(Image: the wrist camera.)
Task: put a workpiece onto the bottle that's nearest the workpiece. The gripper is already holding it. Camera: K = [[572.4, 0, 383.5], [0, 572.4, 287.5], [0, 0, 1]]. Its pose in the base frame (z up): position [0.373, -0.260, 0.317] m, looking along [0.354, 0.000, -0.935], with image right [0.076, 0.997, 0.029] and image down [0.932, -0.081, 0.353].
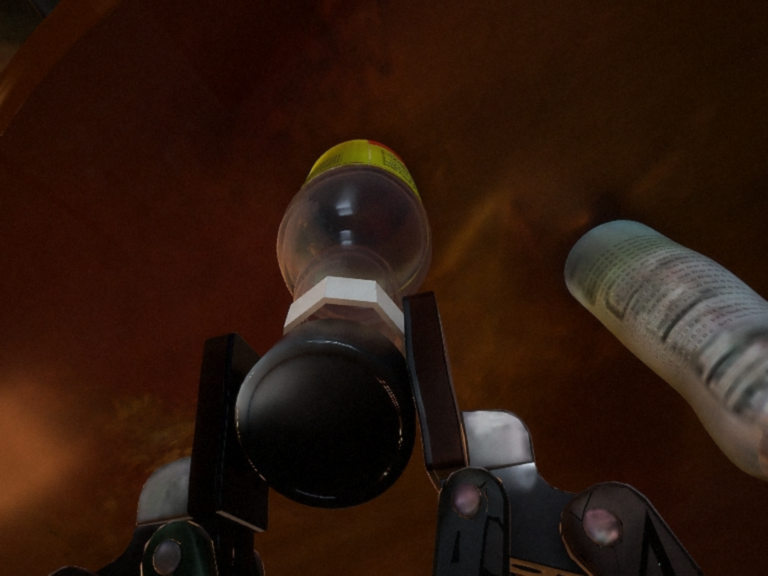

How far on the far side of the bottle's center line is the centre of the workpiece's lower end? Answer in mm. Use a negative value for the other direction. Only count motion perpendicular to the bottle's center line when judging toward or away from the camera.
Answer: 7
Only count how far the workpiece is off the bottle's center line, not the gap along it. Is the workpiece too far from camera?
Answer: Yes
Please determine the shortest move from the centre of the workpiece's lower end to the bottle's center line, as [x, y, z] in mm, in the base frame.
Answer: [-6.5, 1.9, 0.0]
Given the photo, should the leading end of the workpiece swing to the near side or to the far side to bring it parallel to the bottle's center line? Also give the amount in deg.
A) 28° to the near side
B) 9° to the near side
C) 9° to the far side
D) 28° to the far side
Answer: B
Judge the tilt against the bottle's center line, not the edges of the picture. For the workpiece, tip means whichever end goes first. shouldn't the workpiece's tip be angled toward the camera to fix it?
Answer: yes
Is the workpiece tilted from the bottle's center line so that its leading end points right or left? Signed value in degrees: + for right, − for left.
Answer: 7
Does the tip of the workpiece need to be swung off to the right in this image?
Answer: No.
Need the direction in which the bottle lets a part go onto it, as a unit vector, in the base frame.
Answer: [0.00, 0.00, -1.00]
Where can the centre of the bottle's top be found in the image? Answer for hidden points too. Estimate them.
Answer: [343, 356]
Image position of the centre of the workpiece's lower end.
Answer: [336, 393]
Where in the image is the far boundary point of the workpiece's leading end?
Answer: [329, 465]
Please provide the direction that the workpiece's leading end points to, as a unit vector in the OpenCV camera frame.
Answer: [0.07, -0.20, 0.98]
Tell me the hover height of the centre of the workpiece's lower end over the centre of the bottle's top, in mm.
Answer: 5 mm
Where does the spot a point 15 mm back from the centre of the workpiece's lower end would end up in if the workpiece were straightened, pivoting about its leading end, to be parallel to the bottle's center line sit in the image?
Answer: [333, 433]
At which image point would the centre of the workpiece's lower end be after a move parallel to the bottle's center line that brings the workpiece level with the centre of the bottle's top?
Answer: [337, 382]
